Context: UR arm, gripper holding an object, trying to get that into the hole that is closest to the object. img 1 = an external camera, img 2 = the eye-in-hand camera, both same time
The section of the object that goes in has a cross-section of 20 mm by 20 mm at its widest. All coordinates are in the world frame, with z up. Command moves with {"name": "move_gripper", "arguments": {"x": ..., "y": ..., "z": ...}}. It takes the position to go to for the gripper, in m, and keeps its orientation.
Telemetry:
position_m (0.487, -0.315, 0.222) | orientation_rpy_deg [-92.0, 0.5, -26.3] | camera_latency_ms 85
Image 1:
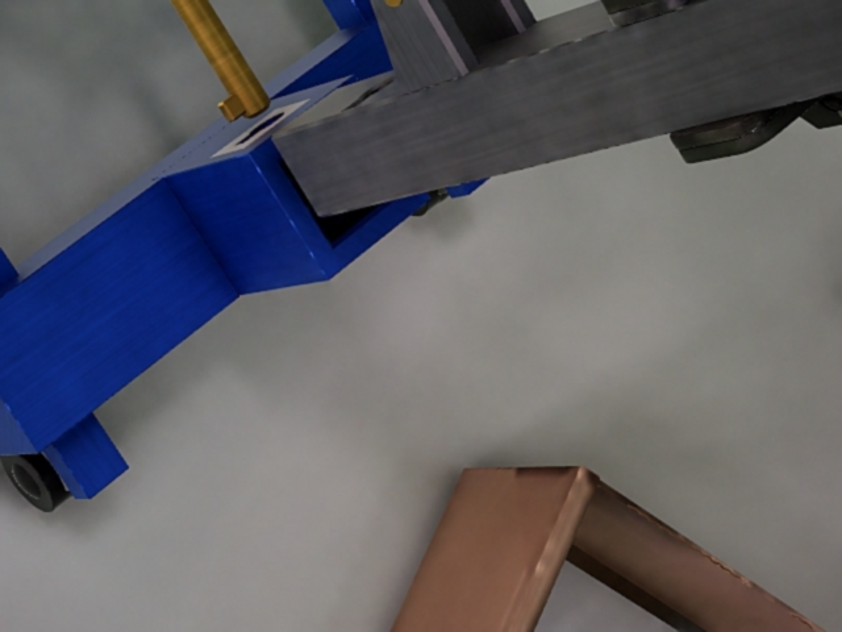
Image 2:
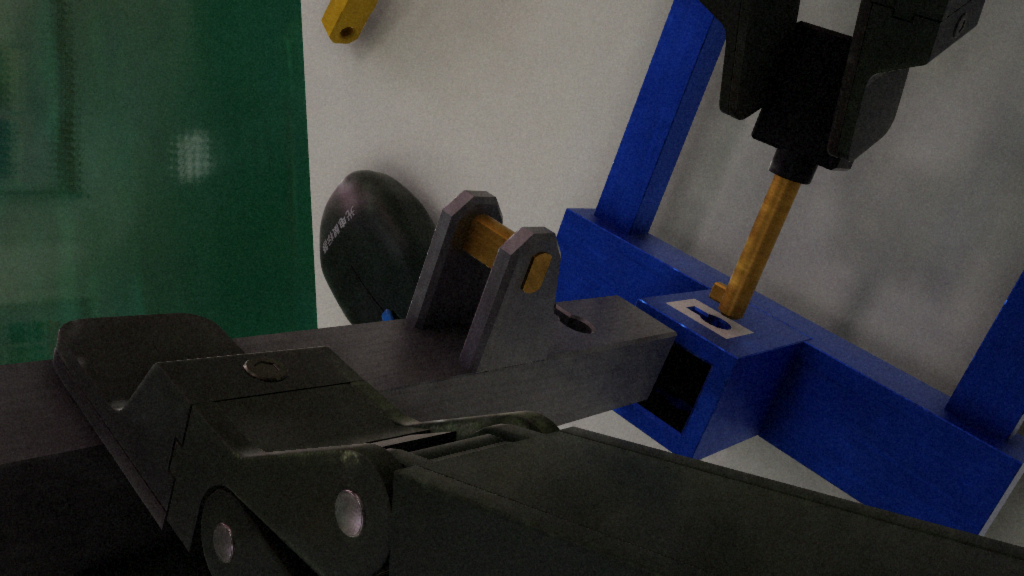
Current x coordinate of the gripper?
0.487
